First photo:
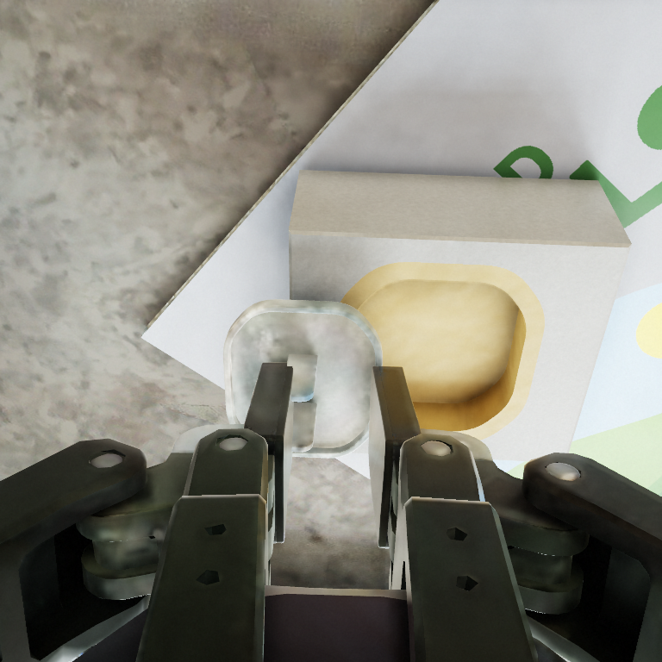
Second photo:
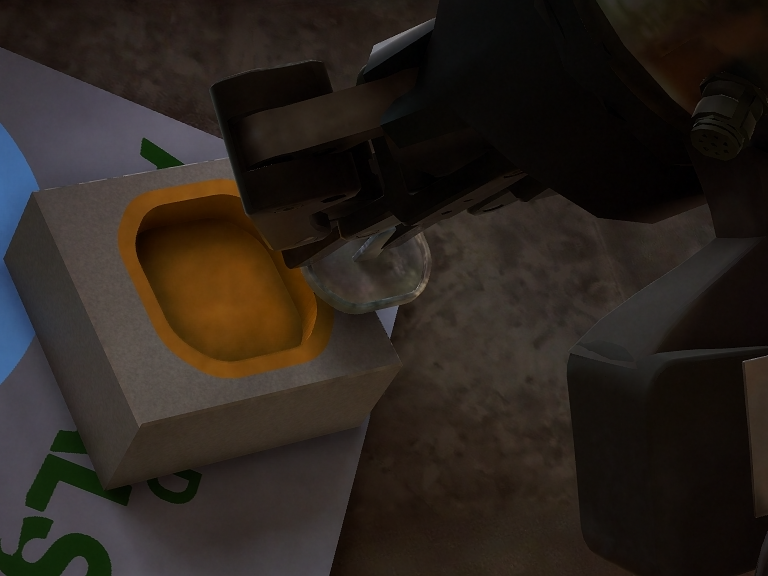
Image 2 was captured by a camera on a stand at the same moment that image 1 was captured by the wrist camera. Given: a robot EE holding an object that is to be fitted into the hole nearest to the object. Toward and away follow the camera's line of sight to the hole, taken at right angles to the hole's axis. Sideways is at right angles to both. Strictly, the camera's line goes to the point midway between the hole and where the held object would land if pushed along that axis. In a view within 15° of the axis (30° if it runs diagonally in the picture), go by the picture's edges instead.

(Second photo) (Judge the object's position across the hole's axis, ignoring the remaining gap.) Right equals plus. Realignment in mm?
-20.8 mm
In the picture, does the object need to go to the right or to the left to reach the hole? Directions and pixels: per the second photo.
It needs to go to the left.
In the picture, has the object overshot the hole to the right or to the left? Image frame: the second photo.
It has overshot to the right.
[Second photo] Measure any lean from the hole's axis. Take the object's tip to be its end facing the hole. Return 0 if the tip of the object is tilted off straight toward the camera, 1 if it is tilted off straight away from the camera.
1
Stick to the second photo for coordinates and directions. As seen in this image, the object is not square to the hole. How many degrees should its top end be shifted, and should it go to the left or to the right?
5 degrees, to the left
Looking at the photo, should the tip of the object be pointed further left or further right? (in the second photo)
It should be pointed further right.
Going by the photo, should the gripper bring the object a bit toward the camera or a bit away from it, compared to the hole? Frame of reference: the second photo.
A bit toward the camera, 21.2 mm.
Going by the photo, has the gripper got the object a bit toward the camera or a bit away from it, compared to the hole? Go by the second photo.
A bit away from the camera, 21.2 mm.
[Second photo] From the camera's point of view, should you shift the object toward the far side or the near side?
The near side
